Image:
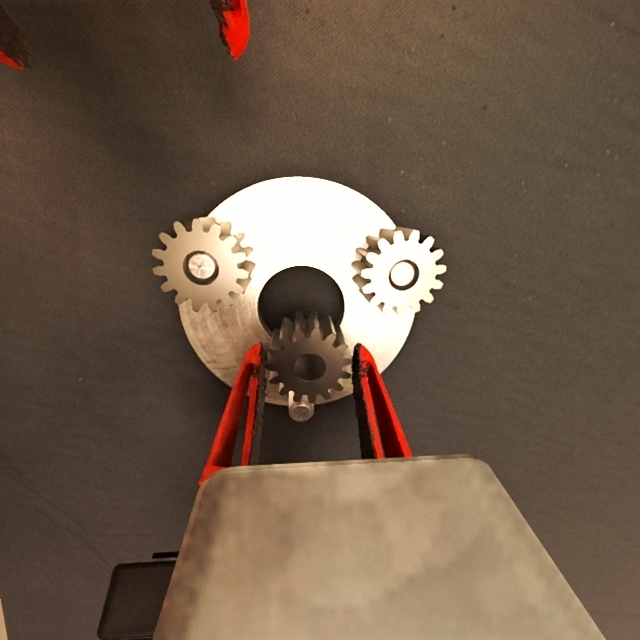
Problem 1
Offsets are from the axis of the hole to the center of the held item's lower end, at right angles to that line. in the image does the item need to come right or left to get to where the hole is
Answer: left
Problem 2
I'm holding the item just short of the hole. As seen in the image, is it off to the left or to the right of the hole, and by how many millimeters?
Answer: To the right, 1.4 mm
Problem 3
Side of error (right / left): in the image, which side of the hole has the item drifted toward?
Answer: Right
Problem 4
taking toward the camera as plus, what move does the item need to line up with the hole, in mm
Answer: +18.2 mm
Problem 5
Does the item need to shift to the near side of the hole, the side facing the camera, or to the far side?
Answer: near
